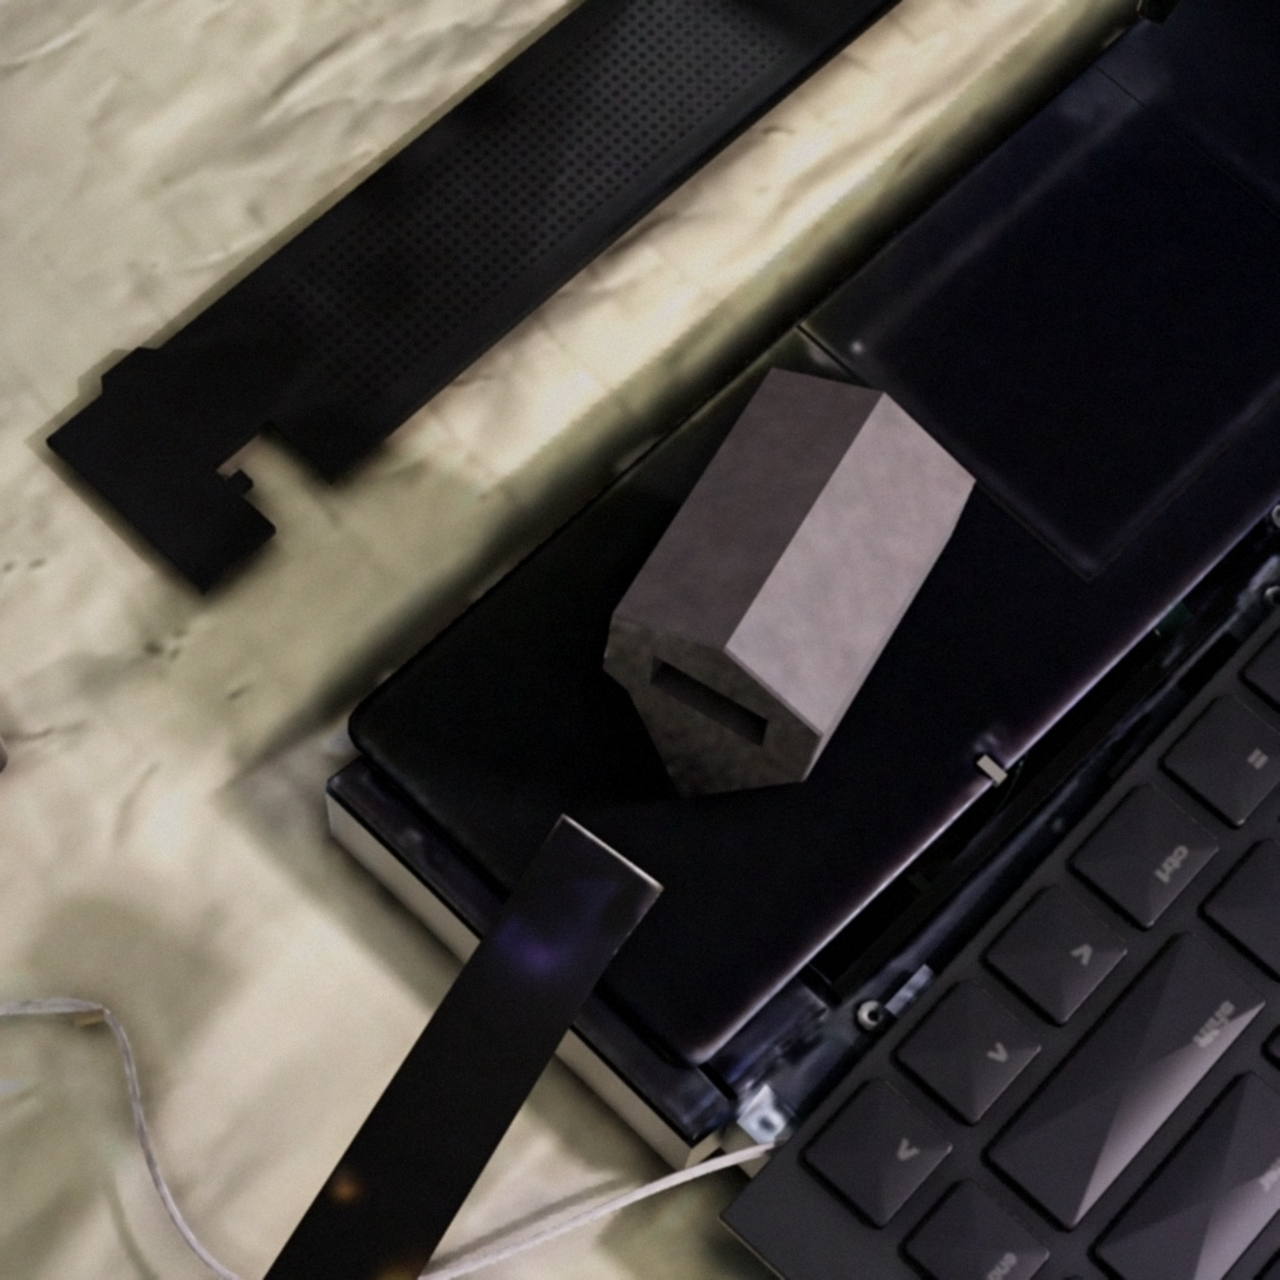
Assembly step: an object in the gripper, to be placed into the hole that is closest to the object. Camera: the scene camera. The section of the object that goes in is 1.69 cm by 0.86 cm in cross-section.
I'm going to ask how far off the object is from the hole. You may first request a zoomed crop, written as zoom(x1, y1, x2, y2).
zoom(240, 530, 990, 1280)
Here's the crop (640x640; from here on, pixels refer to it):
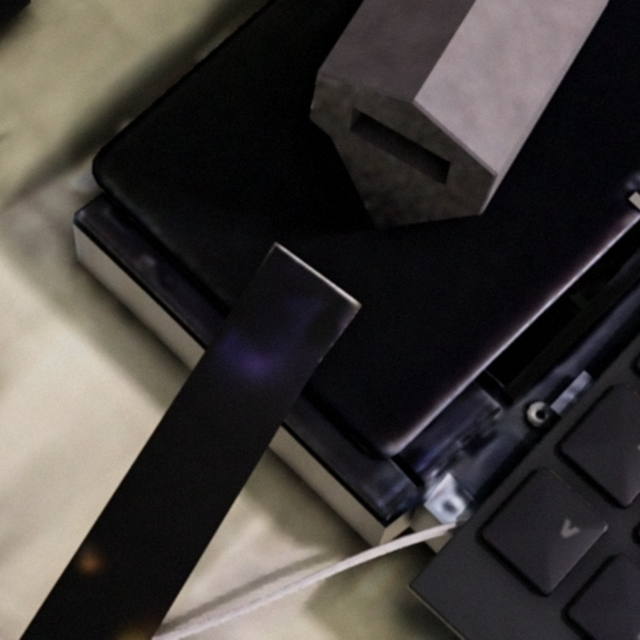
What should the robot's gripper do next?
Twist the object 7.7° counterclockwise, as seen from its tail end. Then guide it straight in.
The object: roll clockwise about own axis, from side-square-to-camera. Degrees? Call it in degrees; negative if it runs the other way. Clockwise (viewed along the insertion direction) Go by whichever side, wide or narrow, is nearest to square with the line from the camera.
1.7
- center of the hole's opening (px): (399, 146)
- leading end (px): (316, 277)
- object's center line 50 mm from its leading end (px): (143, 550)
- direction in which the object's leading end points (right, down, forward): [0.51, -0.79, 0.34]
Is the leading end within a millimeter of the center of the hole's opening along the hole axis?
no
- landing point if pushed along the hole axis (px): (398, 145)
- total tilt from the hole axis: 1.5°
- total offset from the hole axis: 0.3 mm
